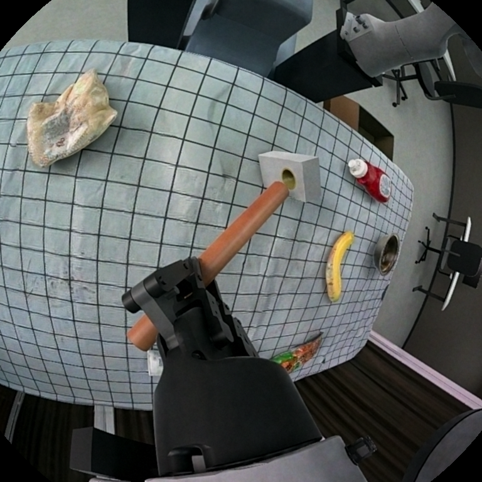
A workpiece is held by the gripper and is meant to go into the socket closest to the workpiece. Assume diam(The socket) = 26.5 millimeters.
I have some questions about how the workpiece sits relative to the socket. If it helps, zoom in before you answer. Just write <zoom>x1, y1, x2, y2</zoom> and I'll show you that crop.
<zoom>220, 150, 360, 290</zoom>
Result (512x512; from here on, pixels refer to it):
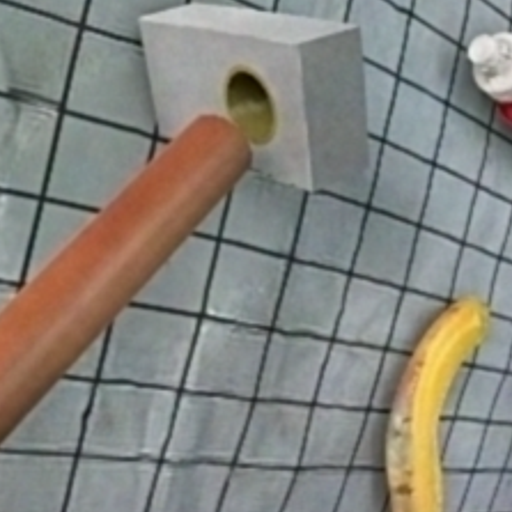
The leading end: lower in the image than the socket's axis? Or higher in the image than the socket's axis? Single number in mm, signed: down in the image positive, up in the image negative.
9.5
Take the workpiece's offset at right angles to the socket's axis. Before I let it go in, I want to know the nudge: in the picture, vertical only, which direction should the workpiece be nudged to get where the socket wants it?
Up
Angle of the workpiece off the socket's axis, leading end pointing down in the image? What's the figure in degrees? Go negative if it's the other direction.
-19
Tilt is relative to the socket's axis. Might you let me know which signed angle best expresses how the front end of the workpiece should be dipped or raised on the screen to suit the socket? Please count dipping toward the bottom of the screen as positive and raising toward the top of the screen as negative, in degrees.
+19°
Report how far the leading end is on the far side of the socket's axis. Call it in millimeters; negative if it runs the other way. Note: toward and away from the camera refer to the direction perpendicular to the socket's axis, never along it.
-4.5
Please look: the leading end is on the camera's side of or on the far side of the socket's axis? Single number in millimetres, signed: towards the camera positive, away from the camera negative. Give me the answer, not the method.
4.5
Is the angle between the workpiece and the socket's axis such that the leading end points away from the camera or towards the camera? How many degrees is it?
away, 12°
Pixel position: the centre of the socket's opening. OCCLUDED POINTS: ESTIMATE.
x=249, y=105
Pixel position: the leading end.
x=222, y=143
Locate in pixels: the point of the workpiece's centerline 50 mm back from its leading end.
x=139, y=230
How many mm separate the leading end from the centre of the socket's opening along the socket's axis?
19.8 mm
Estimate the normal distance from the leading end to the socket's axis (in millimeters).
10.5 mm
